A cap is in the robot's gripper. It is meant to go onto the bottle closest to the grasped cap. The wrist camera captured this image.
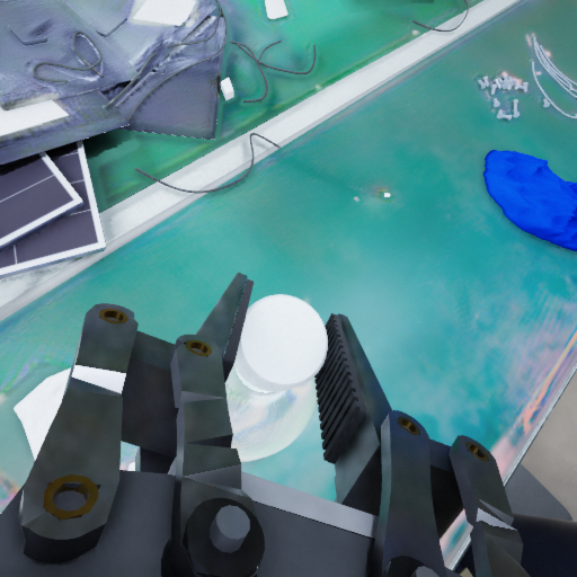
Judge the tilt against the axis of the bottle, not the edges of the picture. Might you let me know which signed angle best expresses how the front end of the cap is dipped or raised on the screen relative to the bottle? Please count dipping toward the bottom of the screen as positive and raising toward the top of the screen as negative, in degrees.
-7.2°
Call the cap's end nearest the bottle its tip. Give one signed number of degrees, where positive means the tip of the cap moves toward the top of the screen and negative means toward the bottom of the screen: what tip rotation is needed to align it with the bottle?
-7.2
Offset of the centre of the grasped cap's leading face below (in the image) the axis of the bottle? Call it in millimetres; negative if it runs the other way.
+3
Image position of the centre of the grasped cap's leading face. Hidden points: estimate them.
(274, 346)
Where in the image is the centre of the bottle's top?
(265, 361)
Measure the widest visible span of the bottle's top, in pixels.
61 px
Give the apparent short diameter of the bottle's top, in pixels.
59 px
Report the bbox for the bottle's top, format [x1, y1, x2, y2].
[235, 333, 295, 393]
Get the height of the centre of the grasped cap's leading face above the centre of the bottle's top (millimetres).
38 mm
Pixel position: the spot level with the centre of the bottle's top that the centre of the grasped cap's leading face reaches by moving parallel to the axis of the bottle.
(264, 368)
